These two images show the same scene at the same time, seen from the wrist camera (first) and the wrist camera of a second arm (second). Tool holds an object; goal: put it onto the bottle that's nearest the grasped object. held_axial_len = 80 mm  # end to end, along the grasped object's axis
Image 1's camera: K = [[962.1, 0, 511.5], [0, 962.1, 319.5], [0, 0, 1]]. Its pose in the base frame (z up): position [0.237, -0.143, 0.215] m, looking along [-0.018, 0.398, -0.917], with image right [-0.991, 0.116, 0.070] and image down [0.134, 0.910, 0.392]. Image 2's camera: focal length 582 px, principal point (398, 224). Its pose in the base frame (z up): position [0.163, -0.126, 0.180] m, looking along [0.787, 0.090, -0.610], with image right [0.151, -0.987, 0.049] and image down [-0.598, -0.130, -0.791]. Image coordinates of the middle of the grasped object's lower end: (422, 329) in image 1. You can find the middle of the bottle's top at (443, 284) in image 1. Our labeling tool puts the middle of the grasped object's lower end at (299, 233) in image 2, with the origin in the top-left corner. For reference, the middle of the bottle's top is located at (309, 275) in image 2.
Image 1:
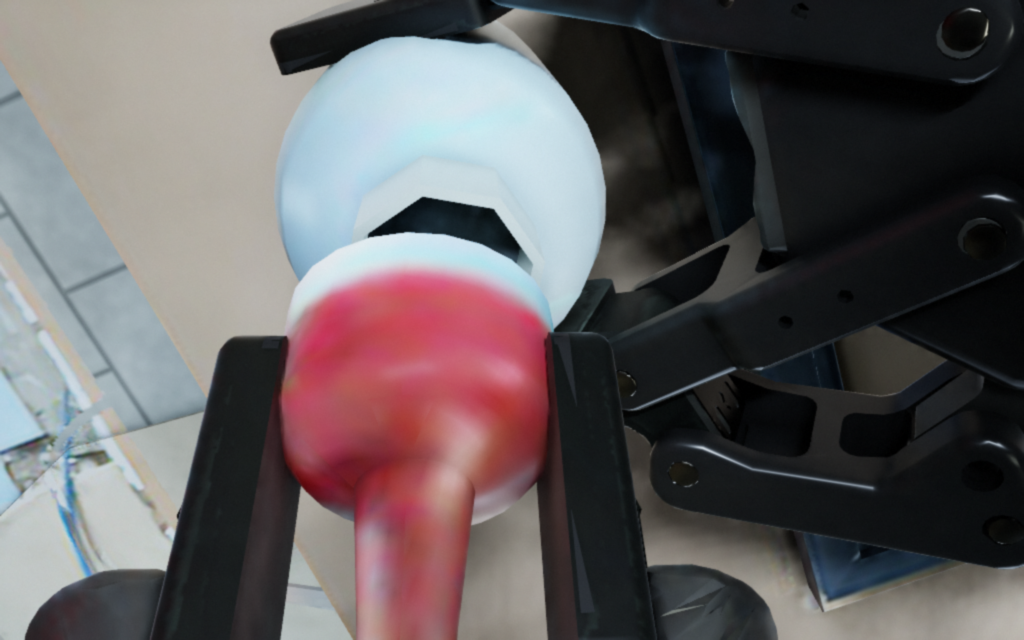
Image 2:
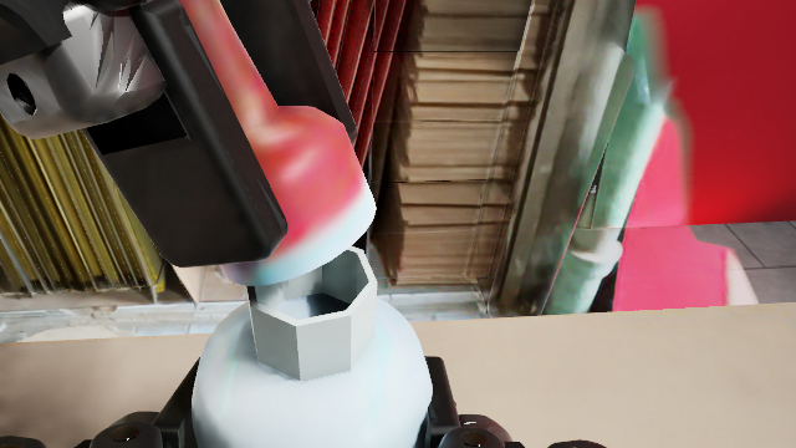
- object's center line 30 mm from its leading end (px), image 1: (412, 553)
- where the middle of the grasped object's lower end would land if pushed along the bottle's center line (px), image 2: (302, 264)
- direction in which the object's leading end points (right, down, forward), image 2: [0.31, 0.82, 0.47]
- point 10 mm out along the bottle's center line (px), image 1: (443, 315)
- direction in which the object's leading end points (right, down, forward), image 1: [-0.03, -0.71, 0.70]
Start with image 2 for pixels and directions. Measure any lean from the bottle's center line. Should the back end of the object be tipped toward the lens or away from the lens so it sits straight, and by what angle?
Toward the lens, 11.5°
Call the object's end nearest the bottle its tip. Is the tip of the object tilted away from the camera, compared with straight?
No
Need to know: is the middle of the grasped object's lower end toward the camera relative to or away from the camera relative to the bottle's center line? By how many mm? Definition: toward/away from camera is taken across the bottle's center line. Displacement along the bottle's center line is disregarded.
away, 3.5 mm
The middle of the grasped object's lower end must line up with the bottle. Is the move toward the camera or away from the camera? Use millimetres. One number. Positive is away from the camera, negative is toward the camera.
-3.5
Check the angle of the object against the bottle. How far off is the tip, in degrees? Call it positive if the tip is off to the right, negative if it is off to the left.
+19.5°
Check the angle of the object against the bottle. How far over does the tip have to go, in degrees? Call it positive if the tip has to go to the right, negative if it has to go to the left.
-19.5°
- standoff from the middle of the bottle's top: 7.8 mm
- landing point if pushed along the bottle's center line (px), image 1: (423, 304)
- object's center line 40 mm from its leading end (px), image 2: (198, 23)
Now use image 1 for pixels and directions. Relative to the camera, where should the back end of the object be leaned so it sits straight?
Toward the camera
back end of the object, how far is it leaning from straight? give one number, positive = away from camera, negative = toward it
+22.5°
